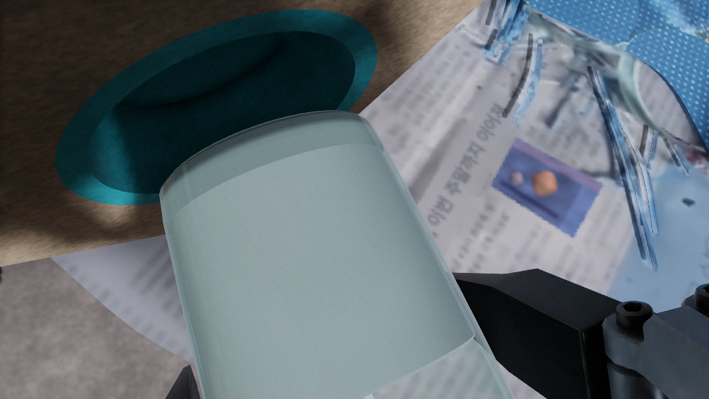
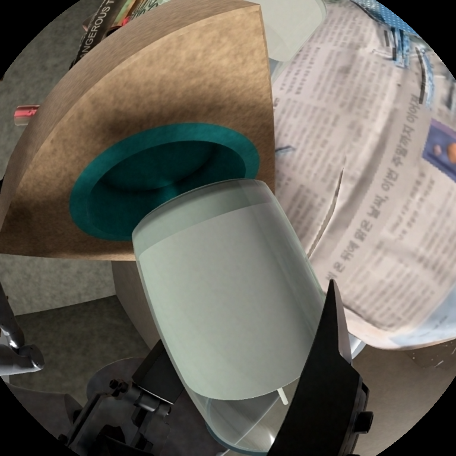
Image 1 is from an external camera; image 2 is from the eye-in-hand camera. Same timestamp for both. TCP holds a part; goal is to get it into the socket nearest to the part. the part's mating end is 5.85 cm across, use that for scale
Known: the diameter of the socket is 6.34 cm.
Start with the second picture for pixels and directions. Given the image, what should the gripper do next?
Swing the part's tail end 6.2° towards the camera, pivoting on its leading end. Shift the part 9.6 mm left. Then guide it straight in.
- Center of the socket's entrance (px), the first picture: (232,123)
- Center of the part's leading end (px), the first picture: (267,160)
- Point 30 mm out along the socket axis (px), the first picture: (286,238)
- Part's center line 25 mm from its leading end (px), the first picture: (303,256)
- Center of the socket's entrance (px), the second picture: (169,202)
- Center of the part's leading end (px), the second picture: (200,212)
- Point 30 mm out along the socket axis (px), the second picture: (195,277)
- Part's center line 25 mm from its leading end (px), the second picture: (225,275)
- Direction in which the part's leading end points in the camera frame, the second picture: [-0.38, -0.92, 0.12]
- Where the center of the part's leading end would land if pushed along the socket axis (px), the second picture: (193,194)
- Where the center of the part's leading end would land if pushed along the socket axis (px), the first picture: (253,131)
